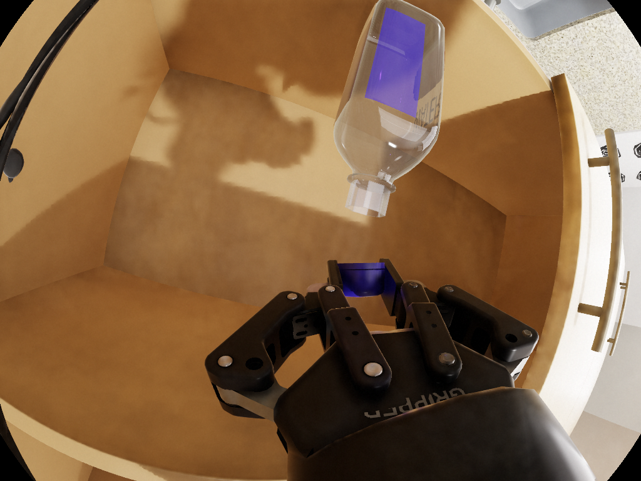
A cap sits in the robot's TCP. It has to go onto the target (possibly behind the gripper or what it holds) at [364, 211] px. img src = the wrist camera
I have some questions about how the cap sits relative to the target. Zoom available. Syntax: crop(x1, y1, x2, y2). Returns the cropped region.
crop(320, 180, 470, 330)
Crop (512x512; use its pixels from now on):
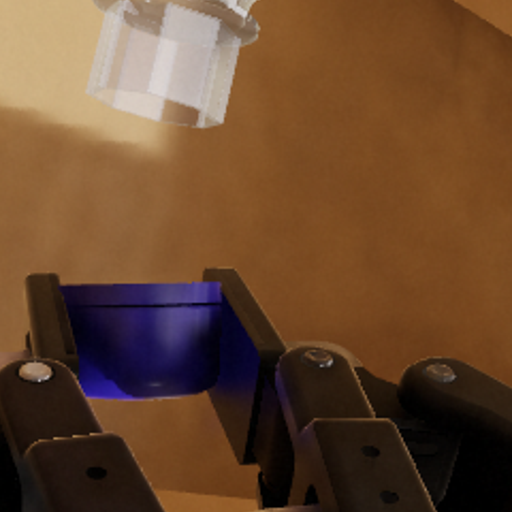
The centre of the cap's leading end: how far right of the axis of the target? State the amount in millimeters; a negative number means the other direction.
5.0
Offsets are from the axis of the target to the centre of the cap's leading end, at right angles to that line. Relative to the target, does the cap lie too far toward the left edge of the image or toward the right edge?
It lies too far toward the right edge.
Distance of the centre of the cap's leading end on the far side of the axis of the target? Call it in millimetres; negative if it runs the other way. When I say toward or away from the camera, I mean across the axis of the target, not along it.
5.3
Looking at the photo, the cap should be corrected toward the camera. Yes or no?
Yes
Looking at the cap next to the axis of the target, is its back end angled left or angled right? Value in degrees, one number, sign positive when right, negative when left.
15
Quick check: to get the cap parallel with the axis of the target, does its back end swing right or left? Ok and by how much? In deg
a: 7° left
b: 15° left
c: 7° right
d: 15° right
b
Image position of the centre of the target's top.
(153, 108)
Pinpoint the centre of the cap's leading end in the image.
(137, 283)
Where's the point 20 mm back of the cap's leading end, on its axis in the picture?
(138, 391)
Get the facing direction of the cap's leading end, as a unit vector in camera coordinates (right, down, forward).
[-0.01, -1.00, 0.09]
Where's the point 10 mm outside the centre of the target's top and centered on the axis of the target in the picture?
(140, 161)
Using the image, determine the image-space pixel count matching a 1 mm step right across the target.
5.5
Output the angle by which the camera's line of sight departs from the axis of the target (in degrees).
79°
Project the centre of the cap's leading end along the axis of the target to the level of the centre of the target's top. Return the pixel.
(178, 119)
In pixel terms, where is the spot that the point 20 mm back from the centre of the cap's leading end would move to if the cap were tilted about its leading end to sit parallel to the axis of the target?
(109, 388)
